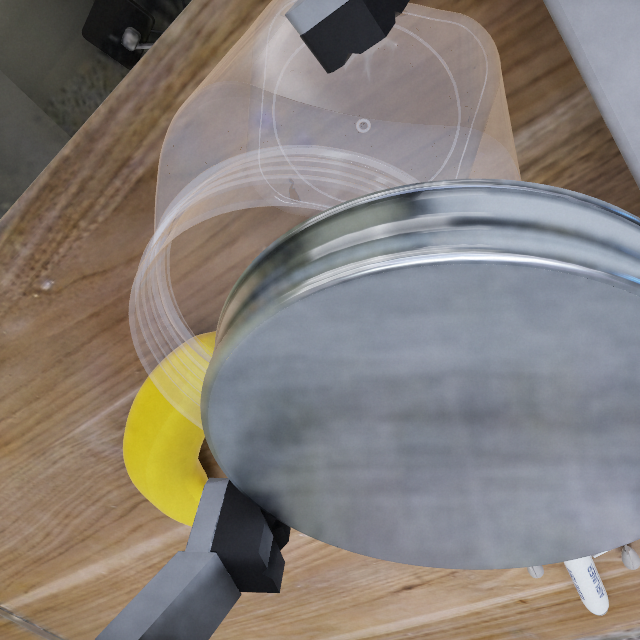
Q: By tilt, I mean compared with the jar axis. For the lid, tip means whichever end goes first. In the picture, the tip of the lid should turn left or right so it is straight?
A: right
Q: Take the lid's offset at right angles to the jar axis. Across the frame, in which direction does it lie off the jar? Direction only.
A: right
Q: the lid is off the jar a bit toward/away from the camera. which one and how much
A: toward, 14 mm
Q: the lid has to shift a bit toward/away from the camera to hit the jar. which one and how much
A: away, 14 mm
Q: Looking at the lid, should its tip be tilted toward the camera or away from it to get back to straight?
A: away
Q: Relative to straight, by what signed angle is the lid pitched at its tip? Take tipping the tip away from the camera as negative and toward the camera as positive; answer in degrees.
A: +5°
